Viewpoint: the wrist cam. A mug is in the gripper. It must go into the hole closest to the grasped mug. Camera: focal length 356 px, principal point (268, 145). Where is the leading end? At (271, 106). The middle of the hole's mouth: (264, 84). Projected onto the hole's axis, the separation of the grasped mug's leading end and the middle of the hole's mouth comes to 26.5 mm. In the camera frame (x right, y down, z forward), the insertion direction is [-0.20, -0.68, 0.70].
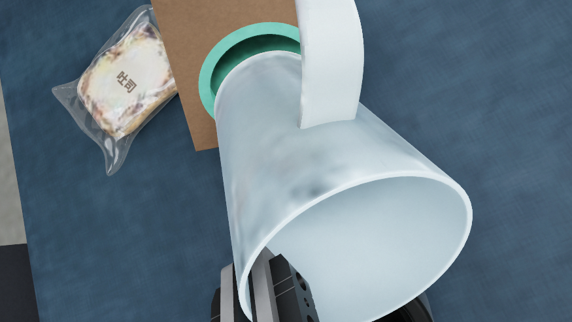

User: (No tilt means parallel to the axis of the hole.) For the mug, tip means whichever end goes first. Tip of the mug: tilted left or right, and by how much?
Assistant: Left by 5.2°
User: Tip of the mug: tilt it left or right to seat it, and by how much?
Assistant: Right by 5.2°
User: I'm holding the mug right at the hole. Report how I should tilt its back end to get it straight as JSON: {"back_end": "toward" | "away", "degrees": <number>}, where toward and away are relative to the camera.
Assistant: {"back_end": "away", "degrees": 7.3}
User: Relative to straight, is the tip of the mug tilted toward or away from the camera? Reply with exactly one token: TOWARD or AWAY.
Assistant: AWAY
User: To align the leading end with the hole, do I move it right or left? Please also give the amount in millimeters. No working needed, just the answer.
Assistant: 0.0 mm
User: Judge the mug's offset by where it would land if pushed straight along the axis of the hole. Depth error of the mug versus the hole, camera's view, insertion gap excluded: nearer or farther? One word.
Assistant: nearer
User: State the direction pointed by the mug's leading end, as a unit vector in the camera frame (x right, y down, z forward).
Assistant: [-0.25, -0.56, 0.79]
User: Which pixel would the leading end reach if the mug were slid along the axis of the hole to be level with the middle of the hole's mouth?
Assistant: (262, 79)
